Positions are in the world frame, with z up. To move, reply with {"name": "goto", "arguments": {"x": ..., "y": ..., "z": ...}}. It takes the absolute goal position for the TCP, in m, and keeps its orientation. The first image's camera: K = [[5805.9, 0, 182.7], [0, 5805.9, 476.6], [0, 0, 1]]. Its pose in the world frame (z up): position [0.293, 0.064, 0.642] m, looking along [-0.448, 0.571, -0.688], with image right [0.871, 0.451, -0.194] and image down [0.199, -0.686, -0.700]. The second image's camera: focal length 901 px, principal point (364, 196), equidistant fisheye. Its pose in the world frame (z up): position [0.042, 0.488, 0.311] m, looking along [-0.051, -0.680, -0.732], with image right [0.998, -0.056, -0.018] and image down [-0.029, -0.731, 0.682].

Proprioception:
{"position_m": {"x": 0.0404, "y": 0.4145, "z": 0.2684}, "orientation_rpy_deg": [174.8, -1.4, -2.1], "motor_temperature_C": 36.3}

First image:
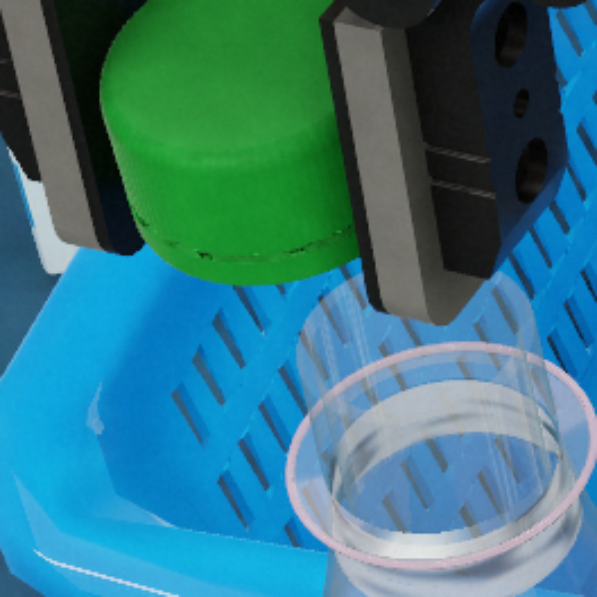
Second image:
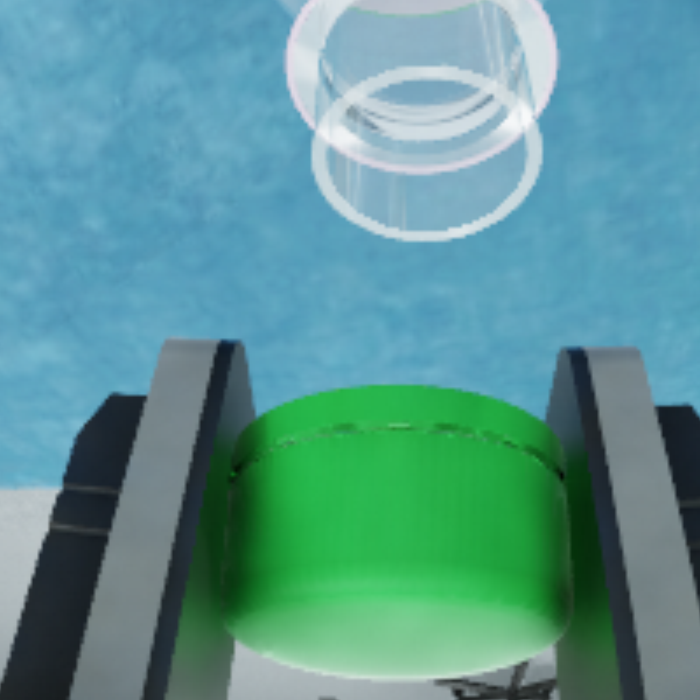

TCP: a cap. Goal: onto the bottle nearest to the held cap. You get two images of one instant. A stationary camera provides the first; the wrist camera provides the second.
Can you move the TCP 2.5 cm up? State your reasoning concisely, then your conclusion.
Now at {"x": 0.0404, "y": 0.4145, "z": 0.2684}
Move by {"x": 0.0000, "y": 0.0000, "z": 0.0250}
x: 0.0404 + 0.0000 = 0.0404
y: 0.4145 + 0.0000 = 0.4145
z: 0.2684 + 0.0250 = 0.2934
Answer: {"name": "goto", "arguments": {"x": 0.0404, "y": 0.4145, "z": 0.2934}}
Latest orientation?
[174.8, -1.4, -2.1]
